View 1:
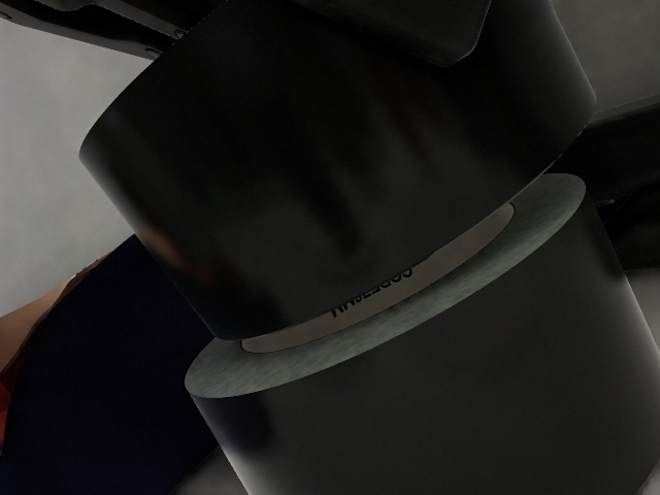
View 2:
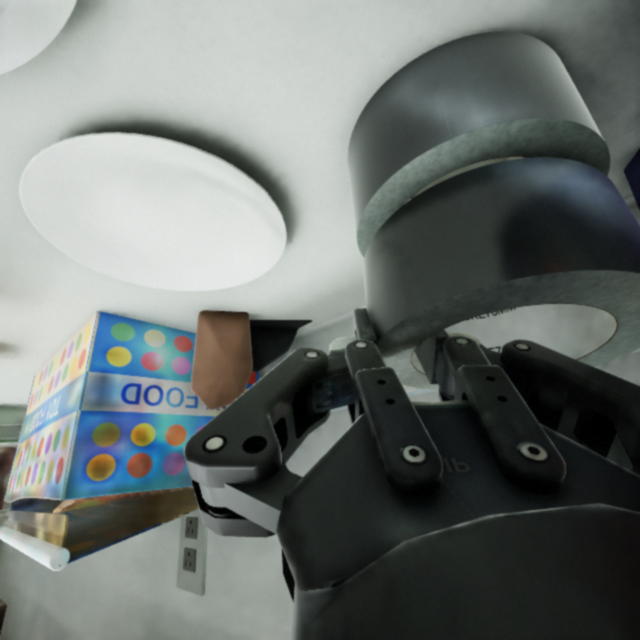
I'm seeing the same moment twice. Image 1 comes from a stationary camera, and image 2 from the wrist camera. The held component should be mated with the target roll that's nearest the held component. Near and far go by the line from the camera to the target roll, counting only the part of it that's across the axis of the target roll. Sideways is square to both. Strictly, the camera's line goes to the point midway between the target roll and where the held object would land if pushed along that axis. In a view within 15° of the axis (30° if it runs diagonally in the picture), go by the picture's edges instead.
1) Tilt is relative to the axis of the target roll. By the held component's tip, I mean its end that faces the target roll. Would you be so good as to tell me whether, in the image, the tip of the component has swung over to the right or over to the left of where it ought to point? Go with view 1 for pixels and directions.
It has swung 5° over to the right.
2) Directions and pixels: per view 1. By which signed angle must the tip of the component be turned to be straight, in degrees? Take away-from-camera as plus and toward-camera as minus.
-5°
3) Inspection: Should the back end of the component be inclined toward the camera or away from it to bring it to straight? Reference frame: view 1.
The back end should be inclined 5° away from the camera.
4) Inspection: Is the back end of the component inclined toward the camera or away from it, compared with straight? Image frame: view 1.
The back end is inclined 5° toward the camera.
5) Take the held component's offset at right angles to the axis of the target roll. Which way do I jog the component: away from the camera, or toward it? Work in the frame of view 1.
toward
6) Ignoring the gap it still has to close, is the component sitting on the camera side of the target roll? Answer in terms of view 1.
No
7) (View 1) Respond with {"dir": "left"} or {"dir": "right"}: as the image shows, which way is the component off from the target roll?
{"dir": "right"}
